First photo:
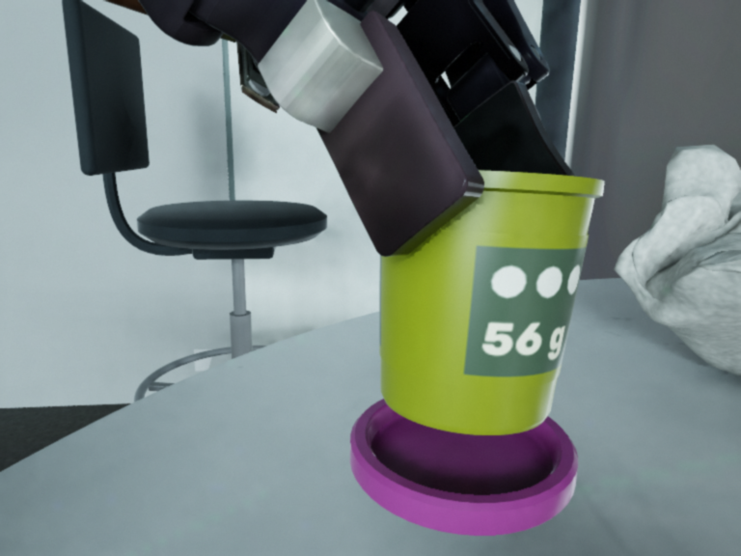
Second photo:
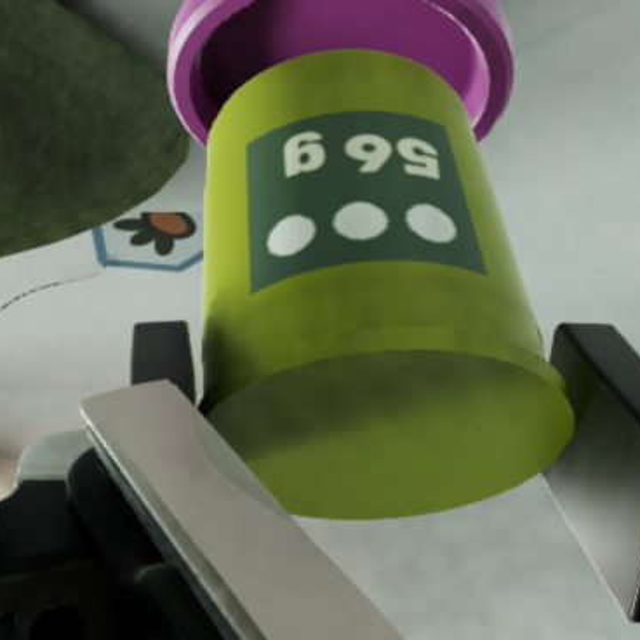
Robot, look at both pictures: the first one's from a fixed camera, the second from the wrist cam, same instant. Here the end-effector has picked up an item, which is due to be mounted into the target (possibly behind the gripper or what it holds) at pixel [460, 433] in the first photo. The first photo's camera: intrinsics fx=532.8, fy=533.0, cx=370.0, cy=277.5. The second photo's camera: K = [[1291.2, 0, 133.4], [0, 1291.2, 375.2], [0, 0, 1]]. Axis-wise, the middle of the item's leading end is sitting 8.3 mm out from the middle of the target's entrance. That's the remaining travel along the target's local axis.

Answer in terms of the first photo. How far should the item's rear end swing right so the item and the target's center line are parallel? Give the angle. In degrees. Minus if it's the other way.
-1.4
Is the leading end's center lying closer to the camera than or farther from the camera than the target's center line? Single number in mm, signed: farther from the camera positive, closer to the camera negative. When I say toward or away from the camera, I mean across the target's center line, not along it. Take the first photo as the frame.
0.2
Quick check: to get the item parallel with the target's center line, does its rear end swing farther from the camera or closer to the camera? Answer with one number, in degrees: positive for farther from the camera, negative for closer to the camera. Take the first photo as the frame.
-6.1
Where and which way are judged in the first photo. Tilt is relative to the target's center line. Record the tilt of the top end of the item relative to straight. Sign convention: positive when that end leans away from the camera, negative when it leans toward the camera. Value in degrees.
6.1°
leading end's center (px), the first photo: (462, 400)
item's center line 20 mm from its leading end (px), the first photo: (470, 312)
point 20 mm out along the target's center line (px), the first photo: (465, 351)
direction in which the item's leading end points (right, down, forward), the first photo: [-0.05, 0.99, 0.15]
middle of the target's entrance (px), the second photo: (336, 92)
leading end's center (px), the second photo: (335, 137)
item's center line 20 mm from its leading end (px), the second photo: (346, 252)
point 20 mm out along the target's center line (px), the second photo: (331, 204)
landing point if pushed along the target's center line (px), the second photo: (338, 93)
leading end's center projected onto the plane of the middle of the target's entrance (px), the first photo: (461, 433)
